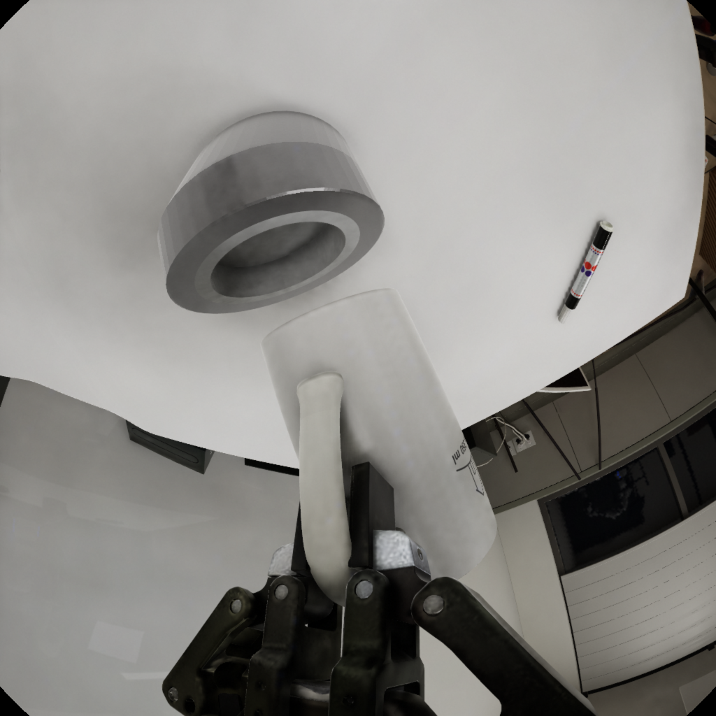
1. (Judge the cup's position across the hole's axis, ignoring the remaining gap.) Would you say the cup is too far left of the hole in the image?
No
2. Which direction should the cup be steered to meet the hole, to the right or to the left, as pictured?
It should be steered to the left.
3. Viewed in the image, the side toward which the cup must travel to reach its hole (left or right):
Left
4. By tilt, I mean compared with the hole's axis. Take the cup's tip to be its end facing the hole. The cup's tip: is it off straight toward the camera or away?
Toward, by 5°.
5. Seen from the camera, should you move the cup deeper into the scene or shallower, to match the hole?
Deeper
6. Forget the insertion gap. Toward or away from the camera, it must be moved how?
Away from the camera
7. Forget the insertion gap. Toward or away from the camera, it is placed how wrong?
Too much toward the camera
